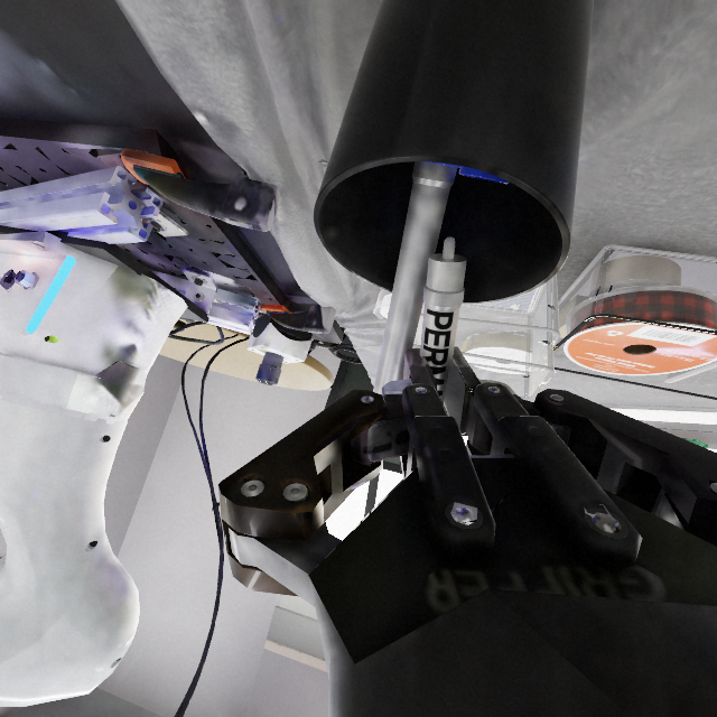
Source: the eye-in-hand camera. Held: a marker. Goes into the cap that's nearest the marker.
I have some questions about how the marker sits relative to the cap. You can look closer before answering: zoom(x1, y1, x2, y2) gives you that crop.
zoom(310, 120, 570, 380)
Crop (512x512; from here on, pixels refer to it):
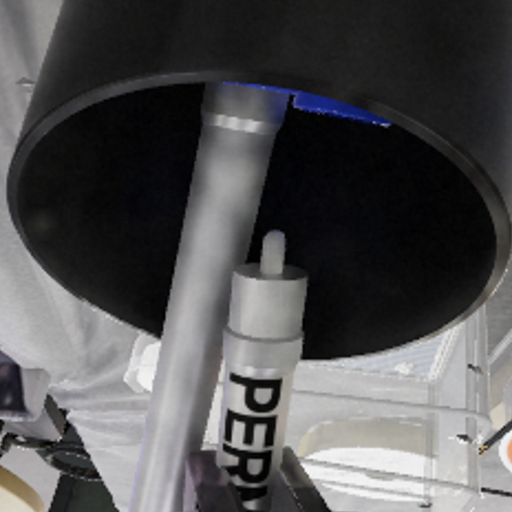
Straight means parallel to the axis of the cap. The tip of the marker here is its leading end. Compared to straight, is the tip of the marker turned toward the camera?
Yes
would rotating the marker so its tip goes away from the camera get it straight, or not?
yes
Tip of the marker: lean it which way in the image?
Right
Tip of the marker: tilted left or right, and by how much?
Left by 9°
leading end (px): [275, 230]
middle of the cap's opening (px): [340, 116]
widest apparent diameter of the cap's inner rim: 85 px
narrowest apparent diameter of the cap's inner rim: 3 px
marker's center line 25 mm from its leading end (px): [260, 360]
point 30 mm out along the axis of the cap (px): [291, 280]
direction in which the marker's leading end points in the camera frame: [0.01, -0.88, -0.48]
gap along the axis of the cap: 20.3 mm
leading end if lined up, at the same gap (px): [306, 231]
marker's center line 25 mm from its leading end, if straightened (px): [239, 359]
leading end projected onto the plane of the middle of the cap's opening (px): [310, 108]
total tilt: 10 degrees
